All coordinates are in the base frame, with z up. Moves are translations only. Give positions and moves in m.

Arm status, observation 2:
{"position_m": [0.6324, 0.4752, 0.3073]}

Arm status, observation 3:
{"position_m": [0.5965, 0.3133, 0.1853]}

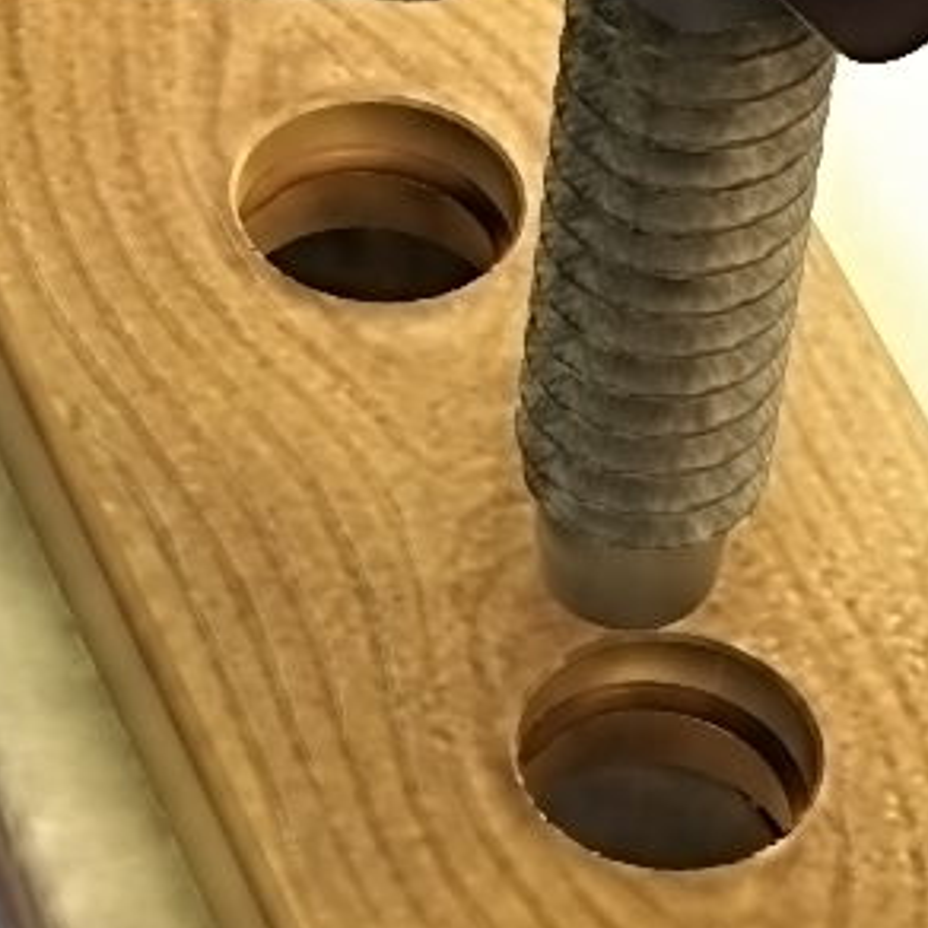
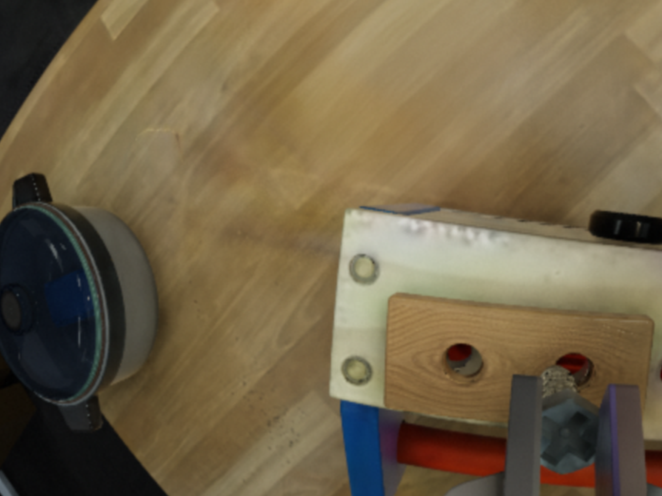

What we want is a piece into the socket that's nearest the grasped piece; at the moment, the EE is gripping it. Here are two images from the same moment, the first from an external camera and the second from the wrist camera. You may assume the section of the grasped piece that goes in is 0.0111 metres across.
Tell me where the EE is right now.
[0.5965, 0.3133, 0.1853]
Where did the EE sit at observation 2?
[0.6324, 0.4752, 0.3073]
